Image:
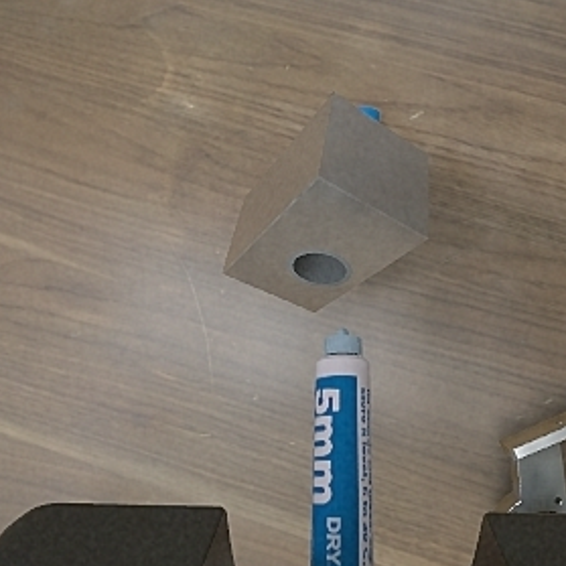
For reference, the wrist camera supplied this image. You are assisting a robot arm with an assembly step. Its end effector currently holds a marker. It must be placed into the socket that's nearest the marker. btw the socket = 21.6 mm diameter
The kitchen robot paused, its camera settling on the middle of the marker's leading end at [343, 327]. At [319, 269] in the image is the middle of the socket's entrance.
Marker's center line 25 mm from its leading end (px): [342, 403]
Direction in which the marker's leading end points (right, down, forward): [0.00, -0.90, 0.43]
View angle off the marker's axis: 73°
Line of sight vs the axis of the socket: 56°
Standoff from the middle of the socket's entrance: 31 mm

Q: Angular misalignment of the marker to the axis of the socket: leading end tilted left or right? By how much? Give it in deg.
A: 7° left

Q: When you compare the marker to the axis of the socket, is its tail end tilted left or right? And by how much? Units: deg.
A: 7° right

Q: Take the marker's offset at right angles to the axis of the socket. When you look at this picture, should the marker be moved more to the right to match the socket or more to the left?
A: left

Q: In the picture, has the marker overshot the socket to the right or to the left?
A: It has overshot to the right.

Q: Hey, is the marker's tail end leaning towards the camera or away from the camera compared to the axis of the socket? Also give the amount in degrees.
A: 10° away

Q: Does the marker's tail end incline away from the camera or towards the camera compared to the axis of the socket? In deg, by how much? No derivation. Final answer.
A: 10° away

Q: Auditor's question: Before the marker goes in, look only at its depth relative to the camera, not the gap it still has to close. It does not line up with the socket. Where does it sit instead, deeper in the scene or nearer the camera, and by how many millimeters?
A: Nearer the camera, 13 mm

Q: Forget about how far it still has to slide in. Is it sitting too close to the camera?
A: Yes
